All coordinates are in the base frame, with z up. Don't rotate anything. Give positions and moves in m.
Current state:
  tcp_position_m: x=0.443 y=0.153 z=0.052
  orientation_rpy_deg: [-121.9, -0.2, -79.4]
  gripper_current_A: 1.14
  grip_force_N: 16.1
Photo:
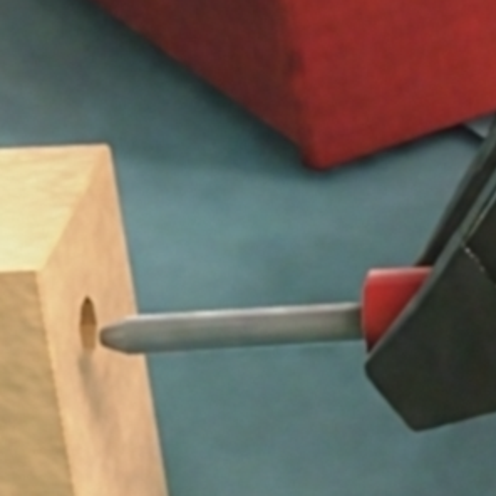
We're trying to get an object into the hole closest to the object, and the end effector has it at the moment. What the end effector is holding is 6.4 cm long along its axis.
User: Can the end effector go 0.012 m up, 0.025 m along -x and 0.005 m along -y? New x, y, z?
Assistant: x=0.418 y=0.148 z=0.064
